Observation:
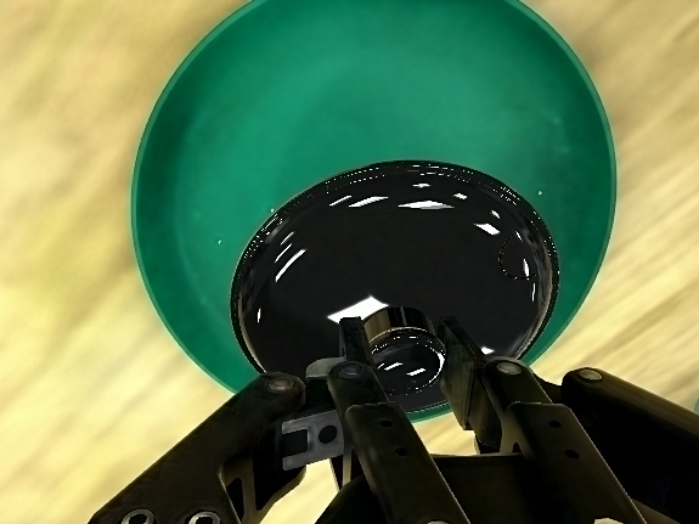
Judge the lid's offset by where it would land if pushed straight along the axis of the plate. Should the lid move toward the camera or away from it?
toward

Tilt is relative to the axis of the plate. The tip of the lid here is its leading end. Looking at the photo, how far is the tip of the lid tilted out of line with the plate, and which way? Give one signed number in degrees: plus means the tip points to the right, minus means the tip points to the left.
4.1°

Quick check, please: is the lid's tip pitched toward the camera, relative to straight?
Yes

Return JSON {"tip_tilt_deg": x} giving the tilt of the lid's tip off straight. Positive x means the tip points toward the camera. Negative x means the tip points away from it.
{"tip_tilt_deg": 10.8}
